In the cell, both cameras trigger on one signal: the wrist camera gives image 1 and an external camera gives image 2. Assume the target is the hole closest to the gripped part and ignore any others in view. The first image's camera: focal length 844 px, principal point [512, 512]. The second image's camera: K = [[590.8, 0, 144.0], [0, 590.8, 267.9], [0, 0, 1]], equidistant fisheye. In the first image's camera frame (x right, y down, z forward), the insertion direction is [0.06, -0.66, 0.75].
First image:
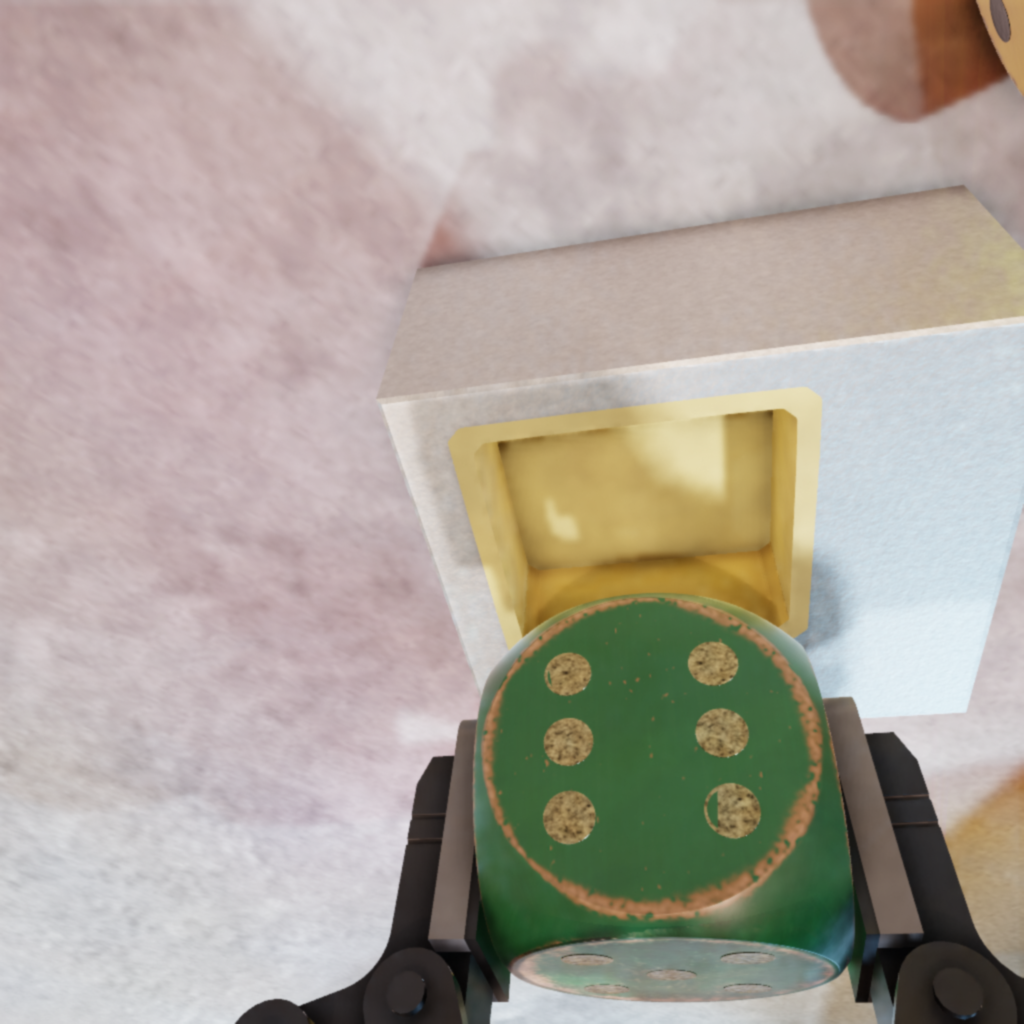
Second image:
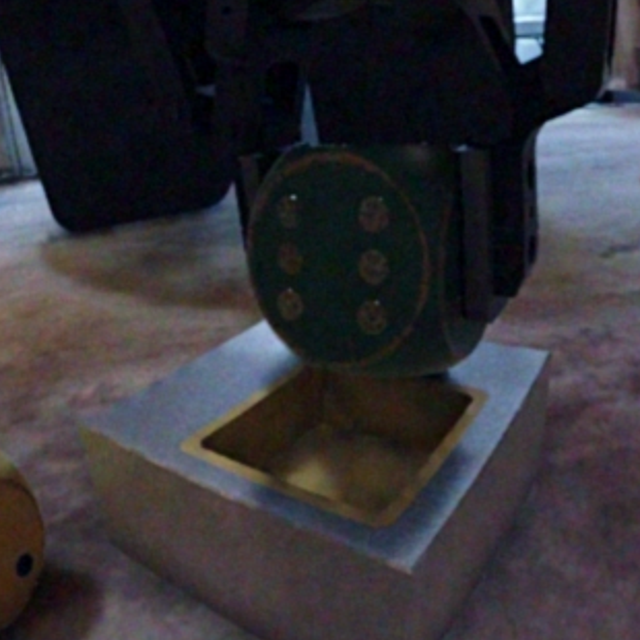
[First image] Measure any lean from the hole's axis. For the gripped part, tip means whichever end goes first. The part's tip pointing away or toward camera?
toward

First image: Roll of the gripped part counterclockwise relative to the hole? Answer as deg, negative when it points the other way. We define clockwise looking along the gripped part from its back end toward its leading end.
1

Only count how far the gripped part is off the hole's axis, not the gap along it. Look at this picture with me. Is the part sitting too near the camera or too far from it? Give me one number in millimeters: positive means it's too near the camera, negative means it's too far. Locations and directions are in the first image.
-17.0 mm
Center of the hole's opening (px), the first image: [642, 543]
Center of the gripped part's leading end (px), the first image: [647, 662]
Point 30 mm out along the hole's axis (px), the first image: [654, 682]
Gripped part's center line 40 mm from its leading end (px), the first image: [666, 903]
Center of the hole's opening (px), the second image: [341, 422]
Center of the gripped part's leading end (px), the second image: [378, 348]
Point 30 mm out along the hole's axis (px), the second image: [334, 307]
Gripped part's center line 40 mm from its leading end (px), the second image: [381, 187]
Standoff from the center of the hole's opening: 12.9 mm
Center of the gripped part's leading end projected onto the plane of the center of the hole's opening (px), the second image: [379, 392]
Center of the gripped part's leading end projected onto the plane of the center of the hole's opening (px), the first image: [643, 608]
